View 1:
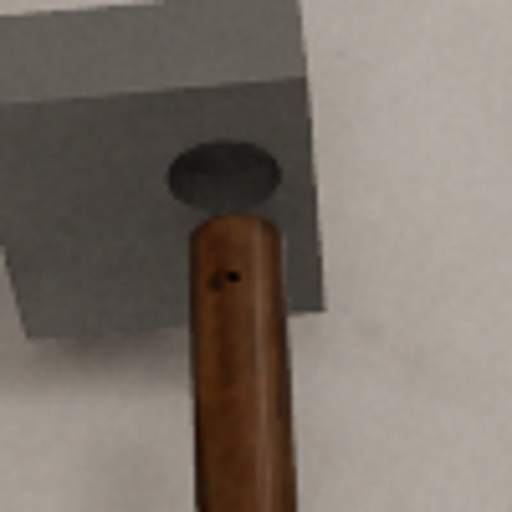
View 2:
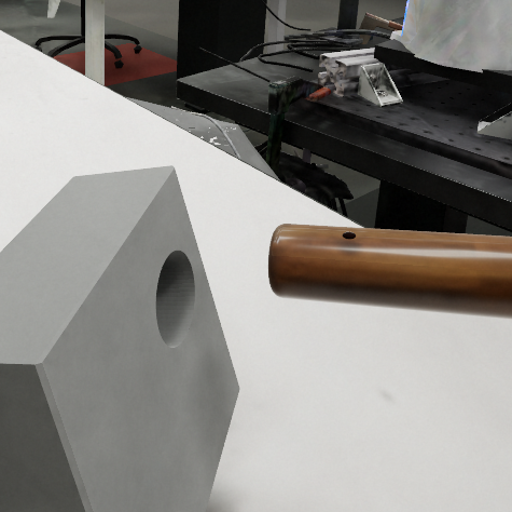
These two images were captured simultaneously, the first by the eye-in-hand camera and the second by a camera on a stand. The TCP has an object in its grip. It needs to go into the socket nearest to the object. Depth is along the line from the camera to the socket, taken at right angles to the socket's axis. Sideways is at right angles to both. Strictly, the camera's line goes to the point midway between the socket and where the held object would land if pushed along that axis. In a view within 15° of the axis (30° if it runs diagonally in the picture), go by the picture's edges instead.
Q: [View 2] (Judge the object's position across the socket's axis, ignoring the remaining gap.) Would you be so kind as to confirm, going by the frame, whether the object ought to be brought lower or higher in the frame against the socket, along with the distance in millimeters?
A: Lower, 6.7 mm
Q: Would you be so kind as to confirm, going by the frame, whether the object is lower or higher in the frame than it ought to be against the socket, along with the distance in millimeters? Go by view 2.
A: Higher, 6.7 mm
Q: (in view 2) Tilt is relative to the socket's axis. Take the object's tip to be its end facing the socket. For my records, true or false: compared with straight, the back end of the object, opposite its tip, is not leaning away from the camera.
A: False
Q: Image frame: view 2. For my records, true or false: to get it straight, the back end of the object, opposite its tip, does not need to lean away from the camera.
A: True
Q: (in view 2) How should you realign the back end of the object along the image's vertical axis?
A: Tilt it up
